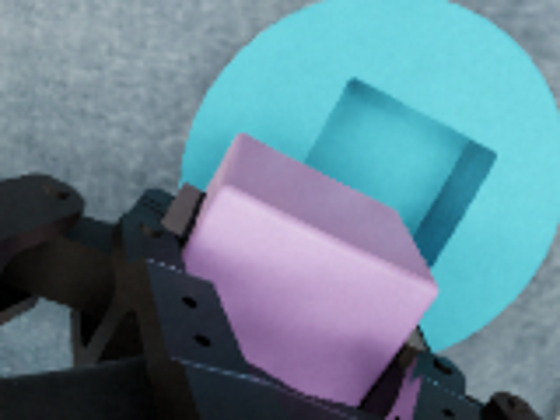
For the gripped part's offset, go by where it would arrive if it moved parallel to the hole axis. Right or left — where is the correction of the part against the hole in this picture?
Right
